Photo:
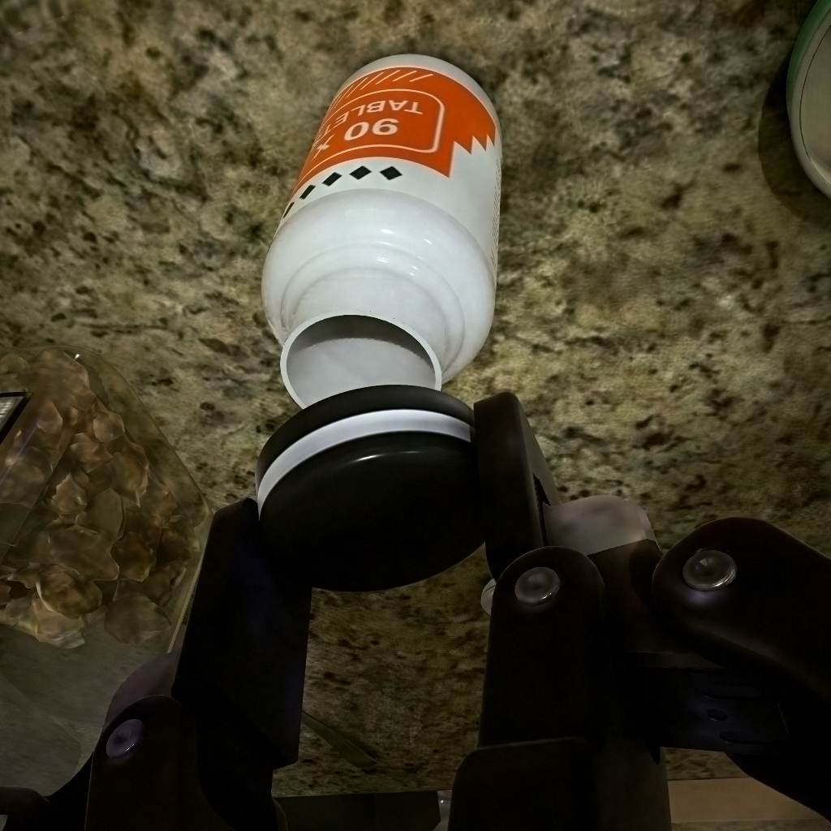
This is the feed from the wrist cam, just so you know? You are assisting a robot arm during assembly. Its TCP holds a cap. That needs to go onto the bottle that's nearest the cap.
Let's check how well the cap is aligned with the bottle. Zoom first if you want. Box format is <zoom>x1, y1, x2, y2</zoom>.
<zoom>130, 160, 560, 590</zoom>
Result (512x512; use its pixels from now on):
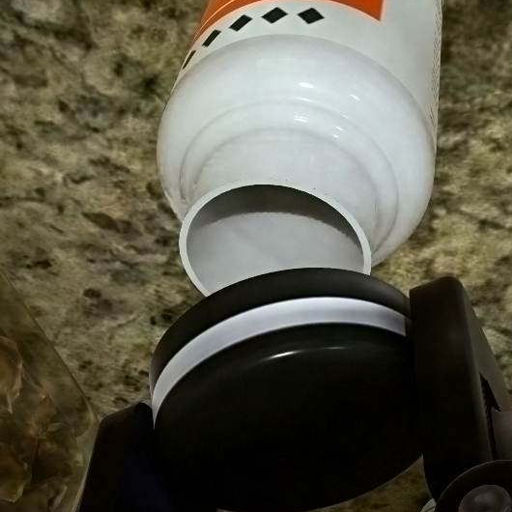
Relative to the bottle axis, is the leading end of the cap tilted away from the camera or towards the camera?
towards
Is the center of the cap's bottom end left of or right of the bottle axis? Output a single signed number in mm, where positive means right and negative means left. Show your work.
Leading end at [289, 361], bottle at [274, 257]
Gap along the axis ≈ 23.7 mm
Pushed straight on, it lands at [309, 255]
Its miss has a component of 33.8 px right
Scale that way ≈ 6.16 px/mm
Offset = 33.8 / 6.16 = 5.5 mm
Answer: 5.5
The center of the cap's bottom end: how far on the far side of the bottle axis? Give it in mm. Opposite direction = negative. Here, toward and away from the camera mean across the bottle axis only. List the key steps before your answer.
Leading end at [289, 361], bottle at [274, 257]
Gap along the axis ≈ 23.7 mm
Pushed straight on, it lands at [309, 255]
Its miss has a component of 8.4 px towards the camera
Scale that way ≈ 4.63 px/mm
Offset = 8.4 / 4.63 = 1.8 mm
Answer: -1.8
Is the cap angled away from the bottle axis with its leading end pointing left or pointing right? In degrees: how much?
18° left
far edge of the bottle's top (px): [262, 324]
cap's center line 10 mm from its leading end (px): [302, 418]
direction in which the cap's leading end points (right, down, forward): [-0.20, -0.75, 0.64]
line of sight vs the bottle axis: 41°
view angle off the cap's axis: 53°
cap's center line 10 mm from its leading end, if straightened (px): [280, 414]
